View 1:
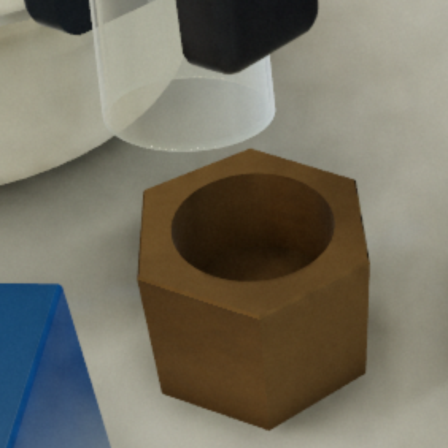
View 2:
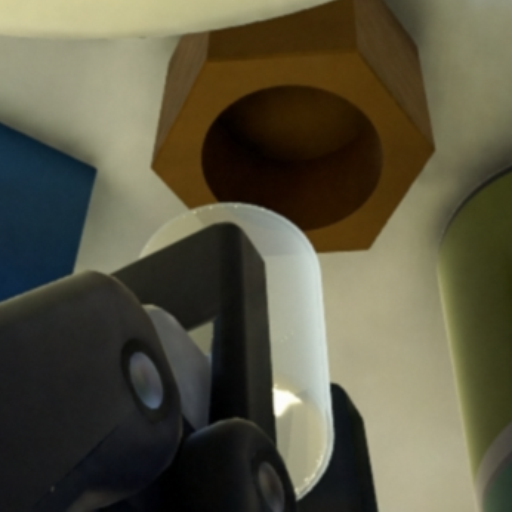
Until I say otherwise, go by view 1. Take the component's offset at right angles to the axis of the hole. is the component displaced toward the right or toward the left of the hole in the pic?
toward the left

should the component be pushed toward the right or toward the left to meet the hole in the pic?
toward the right

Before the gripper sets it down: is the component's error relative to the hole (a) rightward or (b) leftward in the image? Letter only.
b

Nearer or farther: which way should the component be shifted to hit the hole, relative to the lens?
Farther

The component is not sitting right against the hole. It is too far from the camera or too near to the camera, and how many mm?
Too near to the camera, by 3.1 mm.

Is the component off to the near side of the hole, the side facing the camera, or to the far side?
near

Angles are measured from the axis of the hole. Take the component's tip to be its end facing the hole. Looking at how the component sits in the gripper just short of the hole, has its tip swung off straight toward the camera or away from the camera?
Its tip has swung 9° toward the camera.
